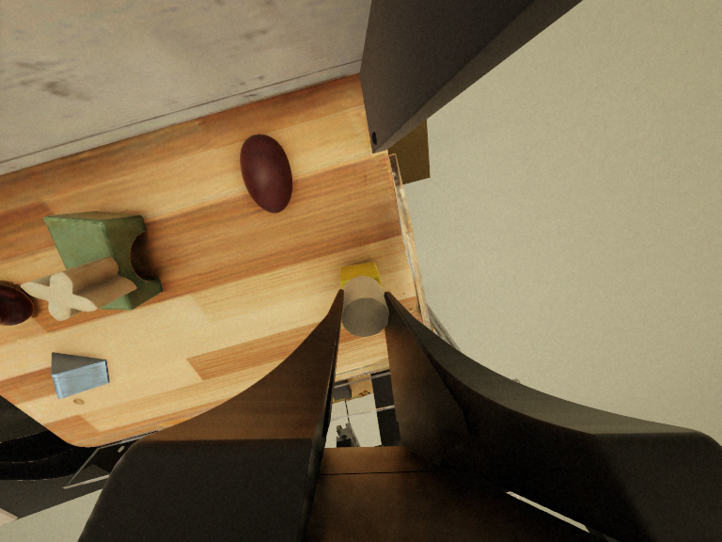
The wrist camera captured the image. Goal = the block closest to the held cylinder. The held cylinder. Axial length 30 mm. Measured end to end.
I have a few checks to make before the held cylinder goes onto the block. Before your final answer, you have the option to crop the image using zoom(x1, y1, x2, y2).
zoom(320, 240, 420, 340)
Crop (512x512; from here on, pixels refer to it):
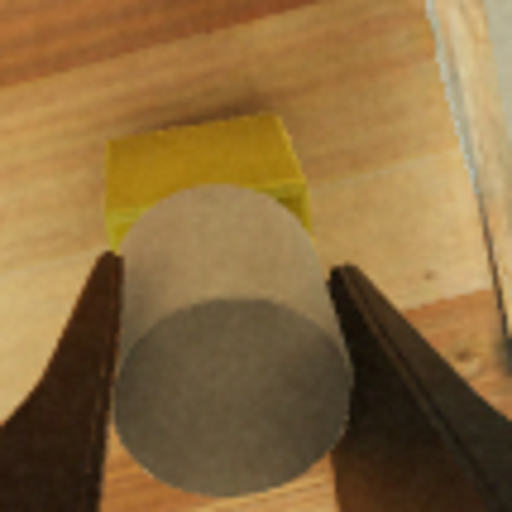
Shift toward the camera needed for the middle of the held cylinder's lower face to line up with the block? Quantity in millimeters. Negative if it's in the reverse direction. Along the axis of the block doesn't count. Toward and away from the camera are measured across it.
-3.2
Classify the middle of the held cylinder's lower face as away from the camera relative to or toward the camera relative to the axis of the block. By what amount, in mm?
Toward, 3.2 mm
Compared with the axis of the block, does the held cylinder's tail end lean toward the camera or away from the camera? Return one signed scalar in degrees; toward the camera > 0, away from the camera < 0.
0
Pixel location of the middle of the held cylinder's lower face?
[215, 275]
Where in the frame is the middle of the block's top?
[219, 286]
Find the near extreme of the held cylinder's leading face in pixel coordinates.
[197, 183]
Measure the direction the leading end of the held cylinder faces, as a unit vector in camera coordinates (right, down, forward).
[-0.06, -0.39, 0.92]
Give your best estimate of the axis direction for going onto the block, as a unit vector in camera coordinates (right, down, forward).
[-0.09, -0.38, 0.92]
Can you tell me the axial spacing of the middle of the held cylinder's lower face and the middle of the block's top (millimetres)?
2.4 mm
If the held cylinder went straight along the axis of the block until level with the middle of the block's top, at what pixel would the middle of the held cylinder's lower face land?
[213, 267]
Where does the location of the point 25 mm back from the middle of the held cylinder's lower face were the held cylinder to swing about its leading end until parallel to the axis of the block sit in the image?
[234, 375]
